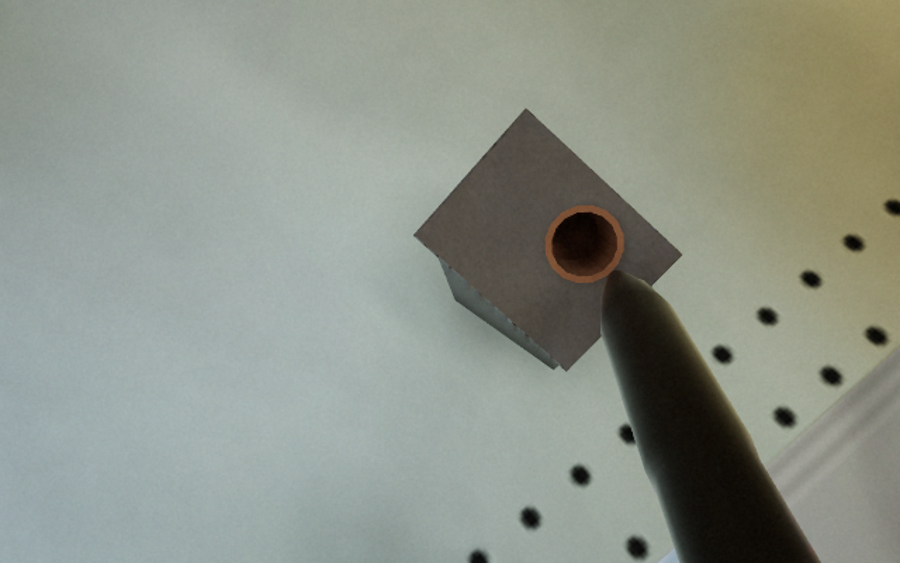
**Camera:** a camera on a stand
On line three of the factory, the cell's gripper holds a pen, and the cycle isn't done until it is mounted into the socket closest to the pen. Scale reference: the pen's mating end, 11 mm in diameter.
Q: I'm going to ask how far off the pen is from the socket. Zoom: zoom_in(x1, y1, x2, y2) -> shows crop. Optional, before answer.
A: zoom_in(460, 150, 740, 430)
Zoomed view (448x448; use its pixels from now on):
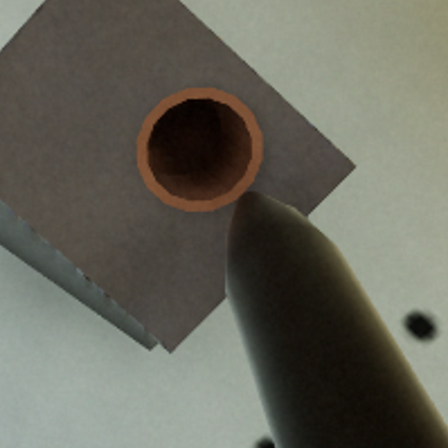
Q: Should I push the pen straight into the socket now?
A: No. Swing the pen's back end 12° up in the image, pivoting on its leading end. Shift the pen 2.9 mm left and 3.6 mm up in the image. Then push it straight in.
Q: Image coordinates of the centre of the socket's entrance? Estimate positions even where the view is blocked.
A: (199,150)
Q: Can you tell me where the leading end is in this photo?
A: (251,204)
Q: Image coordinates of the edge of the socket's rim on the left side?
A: (146,149)
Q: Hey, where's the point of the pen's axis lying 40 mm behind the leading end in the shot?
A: (350,415)
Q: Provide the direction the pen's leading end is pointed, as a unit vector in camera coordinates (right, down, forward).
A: [0.06, -0.39, 0.92]
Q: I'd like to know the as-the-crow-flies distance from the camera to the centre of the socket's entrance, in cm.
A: 13.0 cm
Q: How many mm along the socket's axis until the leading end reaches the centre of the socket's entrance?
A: Unclear from nearly end-on: probably 14 to 28 mm. A side view would settle it.
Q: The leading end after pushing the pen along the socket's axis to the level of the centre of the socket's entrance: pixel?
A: (221,178)
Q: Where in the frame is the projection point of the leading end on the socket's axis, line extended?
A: (225,171)
